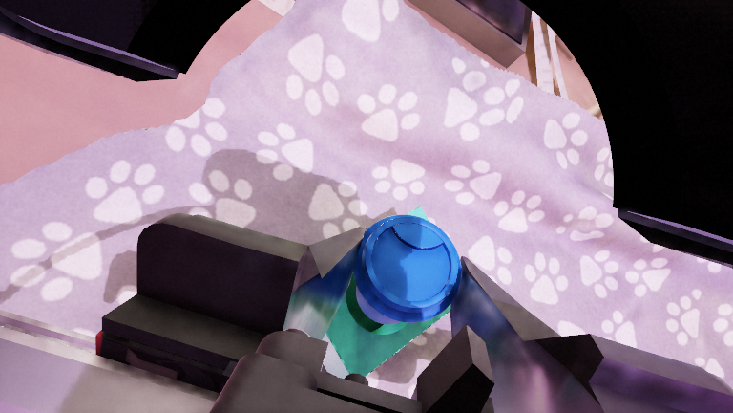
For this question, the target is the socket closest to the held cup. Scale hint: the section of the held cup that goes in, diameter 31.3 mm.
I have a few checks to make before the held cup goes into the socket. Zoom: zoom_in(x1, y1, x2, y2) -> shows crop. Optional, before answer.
zoom_in(310, 230, 480, 400)
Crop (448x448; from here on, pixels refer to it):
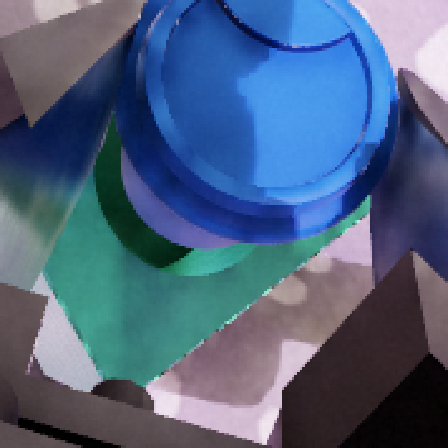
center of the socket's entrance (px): [191, 167]
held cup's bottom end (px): [200, 166]
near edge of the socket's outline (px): [94, 184]
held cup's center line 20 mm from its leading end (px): [227, 132]
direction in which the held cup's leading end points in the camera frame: [-0.15, 0.44, 0.88]
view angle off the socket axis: 22°
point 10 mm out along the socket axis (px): [214, 163]
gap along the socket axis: 4.6 mm

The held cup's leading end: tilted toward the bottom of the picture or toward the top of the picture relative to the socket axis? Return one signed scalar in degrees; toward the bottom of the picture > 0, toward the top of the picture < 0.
12

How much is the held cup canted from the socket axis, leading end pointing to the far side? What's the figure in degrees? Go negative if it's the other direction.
8

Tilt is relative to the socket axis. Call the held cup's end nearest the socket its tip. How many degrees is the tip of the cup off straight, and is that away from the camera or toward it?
8°, away from the camera
